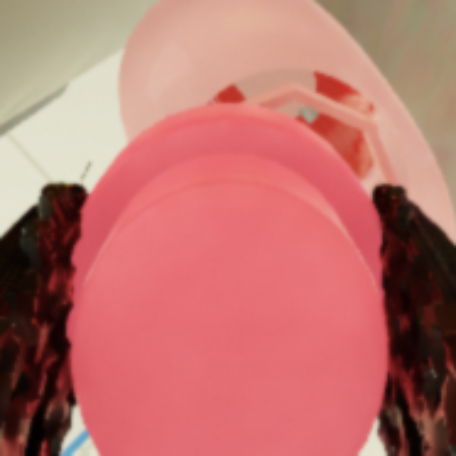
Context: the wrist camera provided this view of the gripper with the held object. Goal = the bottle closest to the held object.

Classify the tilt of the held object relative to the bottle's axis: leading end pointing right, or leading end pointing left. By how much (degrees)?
Left, 1°
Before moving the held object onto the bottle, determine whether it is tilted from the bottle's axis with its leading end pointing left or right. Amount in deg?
Left, 1°
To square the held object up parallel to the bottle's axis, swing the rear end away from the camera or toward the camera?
Away
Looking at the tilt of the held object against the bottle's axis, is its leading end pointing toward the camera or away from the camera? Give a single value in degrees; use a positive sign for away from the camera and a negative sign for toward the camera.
3
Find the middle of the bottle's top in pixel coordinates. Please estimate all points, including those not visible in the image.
x=294, y=206
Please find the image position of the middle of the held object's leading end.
x=228, y=260
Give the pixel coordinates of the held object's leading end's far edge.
x=244, y=430
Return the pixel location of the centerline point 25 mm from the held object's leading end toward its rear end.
x=229, y=342
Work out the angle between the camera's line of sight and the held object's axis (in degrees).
15°
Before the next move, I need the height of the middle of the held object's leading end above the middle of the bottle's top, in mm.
11.9 mm
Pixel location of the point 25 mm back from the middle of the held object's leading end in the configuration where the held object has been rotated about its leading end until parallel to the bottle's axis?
x=225, y=361
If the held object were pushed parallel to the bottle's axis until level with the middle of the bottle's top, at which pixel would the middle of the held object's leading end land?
x=229, y=229
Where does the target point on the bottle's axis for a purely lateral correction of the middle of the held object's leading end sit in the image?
x=301, y=234
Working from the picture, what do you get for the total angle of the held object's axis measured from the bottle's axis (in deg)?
4°
